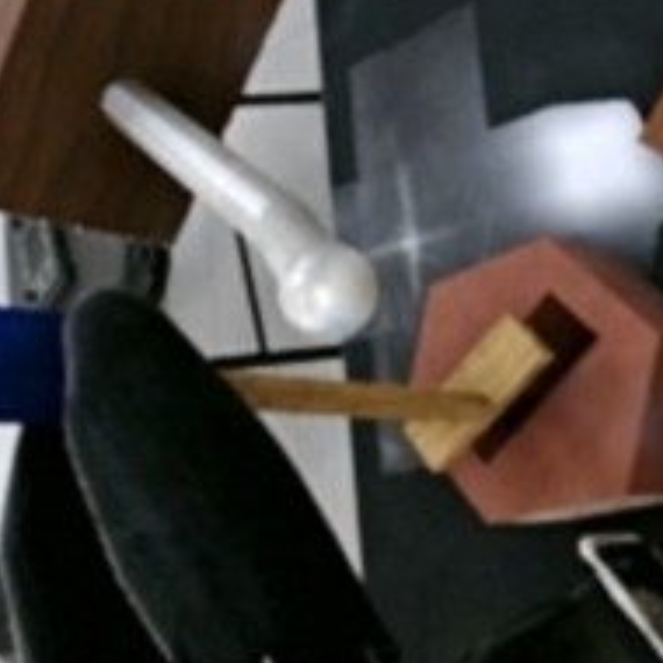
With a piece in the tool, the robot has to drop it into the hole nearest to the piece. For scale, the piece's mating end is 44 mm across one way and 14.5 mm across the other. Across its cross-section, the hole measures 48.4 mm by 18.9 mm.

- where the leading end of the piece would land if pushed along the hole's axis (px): (521, 398)
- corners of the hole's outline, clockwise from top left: (548, 290), (599, 337), (485, 466), (444, 416)
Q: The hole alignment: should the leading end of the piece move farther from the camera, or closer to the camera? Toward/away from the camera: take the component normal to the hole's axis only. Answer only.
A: farther
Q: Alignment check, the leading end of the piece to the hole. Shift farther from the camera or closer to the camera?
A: farther
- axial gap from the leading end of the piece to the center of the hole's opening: 1.91 cm
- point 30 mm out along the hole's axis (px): (450, 371)
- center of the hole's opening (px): (517, 379)
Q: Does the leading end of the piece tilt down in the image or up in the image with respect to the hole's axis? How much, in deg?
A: 0 degrees
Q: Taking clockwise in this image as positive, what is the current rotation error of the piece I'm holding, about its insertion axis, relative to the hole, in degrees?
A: +3°
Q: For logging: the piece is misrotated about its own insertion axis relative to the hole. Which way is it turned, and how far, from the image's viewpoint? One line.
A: clockwise 3 degrees
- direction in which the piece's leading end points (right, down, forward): [0.77, 0.16, 0.61]
